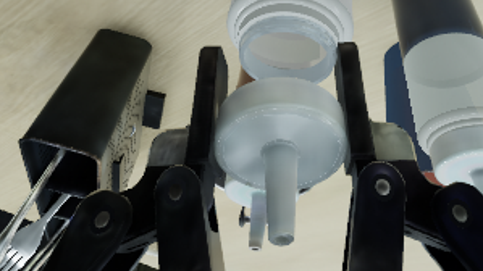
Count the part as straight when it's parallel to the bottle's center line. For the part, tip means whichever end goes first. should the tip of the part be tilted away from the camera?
no
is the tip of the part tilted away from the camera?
yes
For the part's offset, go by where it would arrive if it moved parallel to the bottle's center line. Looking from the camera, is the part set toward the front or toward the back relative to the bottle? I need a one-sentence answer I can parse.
It is set toward the back.
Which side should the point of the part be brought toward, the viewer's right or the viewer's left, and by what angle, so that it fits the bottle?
The viewer's right, 5°
